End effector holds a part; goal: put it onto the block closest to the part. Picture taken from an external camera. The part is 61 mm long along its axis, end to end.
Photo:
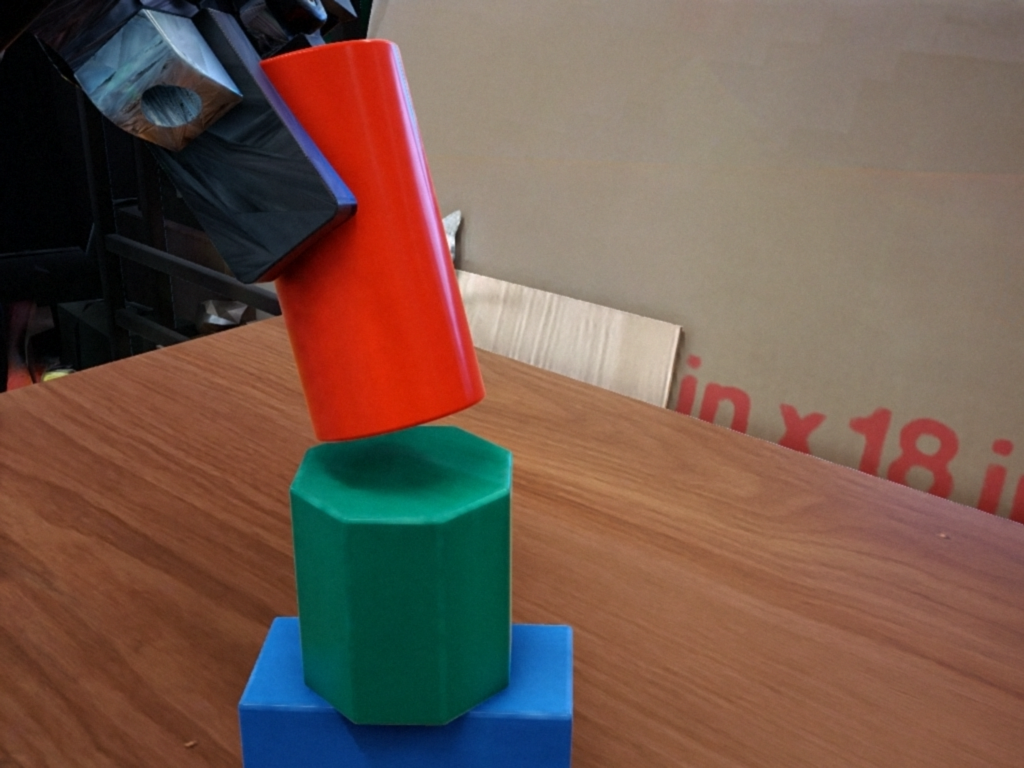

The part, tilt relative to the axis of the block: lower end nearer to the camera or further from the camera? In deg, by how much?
nearer, 16°
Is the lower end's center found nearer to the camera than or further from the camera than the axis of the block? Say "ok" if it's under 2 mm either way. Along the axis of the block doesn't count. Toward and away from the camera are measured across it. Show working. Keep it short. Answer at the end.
Lower end at [402, 418], block at [403, 467]
Gap along the axis ≈ 9.1 mm
Pushed straight on, it lands at [403, 466]
Its miss has a component of 0.8 px further from the camera
Scale that way ≈ 2.47 px/mm
Offset = 0.8 / 2.47 = 0.3 mm
Answer: ok
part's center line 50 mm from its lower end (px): [326, 129]
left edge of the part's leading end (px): [316, 440]
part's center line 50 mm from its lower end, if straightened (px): [391, 122]
